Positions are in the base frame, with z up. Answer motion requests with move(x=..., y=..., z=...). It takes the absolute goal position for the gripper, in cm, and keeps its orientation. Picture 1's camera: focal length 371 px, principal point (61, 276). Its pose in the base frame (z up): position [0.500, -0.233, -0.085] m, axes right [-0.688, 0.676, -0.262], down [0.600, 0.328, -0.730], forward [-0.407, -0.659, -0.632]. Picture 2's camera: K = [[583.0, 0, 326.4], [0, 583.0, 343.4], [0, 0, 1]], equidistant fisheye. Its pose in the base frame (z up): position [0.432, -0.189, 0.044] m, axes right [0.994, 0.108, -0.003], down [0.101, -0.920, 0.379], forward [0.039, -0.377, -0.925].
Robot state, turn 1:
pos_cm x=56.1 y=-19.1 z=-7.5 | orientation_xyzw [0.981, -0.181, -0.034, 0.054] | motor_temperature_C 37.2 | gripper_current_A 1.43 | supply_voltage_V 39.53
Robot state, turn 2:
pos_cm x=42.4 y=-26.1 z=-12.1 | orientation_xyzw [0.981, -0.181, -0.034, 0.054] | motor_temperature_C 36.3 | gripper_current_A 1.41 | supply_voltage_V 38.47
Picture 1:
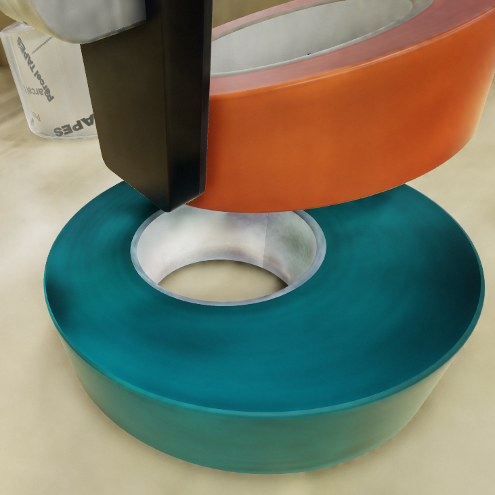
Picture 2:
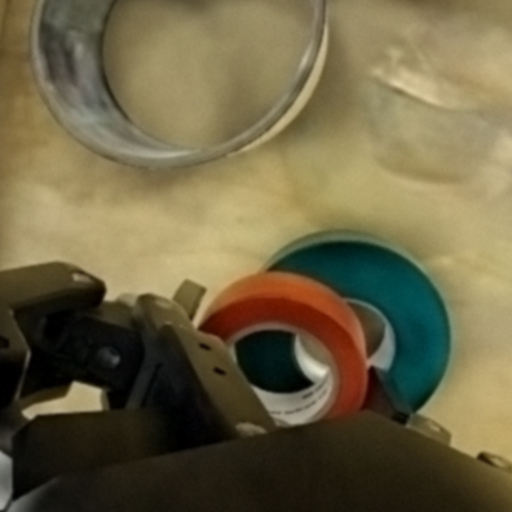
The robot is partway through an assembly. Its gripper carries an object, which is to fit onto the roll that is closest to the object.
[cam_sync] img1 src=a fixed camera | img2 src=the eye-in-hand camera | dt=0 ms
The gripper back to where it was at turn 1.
move(x=56.1, y=-19.1, z=-7.5)
